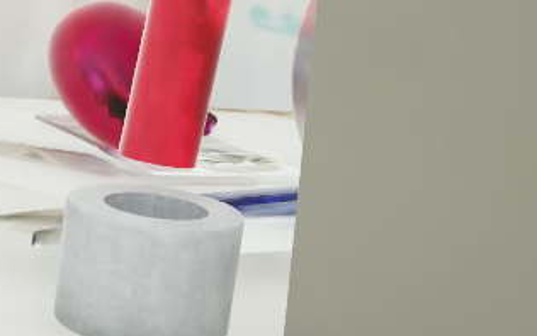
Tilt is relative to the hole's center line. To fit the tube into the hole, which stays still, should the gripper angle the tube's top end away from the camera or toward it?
Angle the top end 4 degrees toward the camera.
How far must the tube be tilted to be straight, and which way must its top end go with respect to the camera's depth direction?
4 degrees, top end toward the camera
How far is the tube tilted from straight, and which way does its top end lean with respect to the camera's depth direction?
4 degrees, top end away from the camera
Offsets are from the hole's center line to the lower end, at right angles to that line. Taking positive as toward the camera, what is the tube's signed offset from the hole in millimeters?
-3 mm
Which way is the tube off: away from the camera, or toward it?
away
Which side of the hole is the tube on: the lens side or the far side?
the far side
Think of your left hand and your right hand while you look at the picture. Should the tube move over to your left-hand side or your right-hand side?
It should move over to the right-hand side.
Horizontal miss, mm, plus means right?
-1 mm
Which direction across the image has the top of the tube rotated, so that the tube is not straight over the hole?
Right
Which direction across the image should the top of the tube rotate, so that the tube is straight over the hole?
Left
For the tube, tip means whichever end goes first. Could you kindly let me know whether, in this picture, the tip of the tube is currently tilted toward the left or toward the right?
The tip is tilted toward the left.
